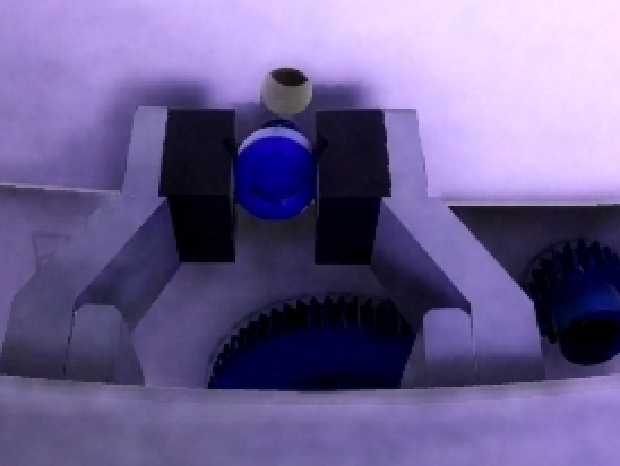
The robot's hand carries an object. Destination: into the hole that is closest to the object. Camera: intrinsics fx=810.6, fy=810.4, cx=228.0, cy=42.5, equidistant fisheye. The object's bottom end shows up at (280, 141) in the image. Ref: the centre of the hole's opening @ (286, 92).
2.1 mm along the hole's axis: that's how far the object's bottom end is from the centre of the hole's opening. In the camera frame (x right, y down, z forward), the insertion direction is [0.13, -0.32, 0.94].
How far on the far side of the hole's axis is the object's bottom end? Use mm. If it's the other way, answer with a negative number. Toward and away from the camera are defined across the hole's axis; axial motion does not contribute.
8.8
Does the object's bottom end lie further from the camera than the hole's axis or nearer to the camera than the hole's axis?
Further
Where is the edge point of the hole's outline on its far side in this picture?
(282, 114)
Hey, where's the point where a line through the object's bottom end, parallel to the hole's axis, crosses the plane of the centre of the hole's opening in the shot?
(281, 136)
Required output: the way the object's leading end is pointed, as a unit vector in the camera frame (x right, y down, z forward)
[0.08, -0.07, 0.99]
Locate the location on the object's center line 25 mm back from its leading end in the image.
(276, 172)
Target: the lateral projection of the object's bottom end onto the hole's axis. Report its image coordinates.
(285, 96)
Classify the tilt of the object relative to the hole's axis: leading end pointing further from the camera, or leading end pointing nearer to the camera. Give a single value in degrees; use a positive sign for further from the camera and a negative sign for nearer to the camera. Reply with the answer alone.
15
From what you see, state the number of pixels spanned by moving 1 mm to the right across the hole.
5.6
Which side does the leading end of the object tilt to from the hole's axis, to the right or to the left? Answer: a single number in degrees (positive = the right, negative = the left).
-1
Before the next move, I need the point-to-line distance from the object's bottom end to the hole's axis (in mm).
8.8 mm
